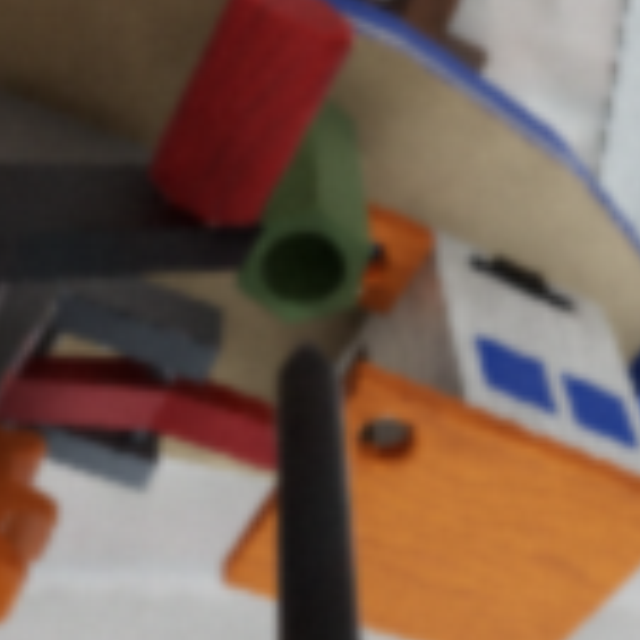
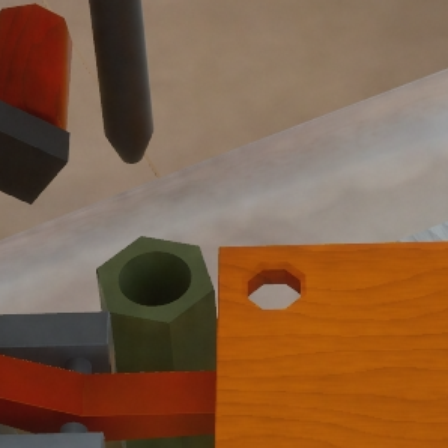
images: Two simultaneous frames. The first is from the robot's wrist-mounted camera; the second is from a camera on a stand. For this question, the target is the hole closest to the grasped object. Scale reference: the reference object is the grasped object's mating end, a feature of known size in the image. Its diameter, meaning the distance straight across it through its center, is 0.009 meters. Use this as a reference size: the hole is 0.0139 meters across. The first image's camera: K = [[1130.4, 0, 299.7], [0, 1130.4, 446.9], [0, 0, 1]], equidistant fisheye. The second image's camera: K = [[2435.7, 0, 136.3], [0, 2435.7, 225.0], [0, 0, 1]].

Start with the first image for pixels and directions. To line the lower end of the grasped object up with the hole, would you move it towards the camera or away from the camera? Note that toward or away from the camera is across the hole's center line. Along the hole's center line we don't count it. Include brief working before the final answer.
The first image: leading end at (306, 352), hole at (303, 268)
The second image: leading end at (132, 156), hole at (154, 278)
Let g be the gap along the axis, d the offset away from the first image's camera, and s the offset to the right in the first image
s ≈ 0.0 mm
In the first image it looks 11.7 mm out along the axis: 0.54 g + 0.84 d = 11.7
In the second image it looks 22.4 mm out along the axis: 0.67 g - 0.68 d + 0.29 s = 22.4
Solving: g = 28.8 mm, d = -4.6 mm
Final answer: Away
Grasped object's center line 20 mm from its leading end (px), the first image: (311, 447)
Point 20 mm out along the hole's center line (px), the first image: (306, 342)
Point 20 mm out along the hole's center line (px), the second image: (147, 205)
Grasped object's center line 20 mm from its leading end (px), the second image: (123, 76)
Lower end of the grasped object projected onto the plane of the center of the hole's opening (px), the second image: (143, 262)
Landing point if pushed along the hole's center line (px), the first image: (302, 244)
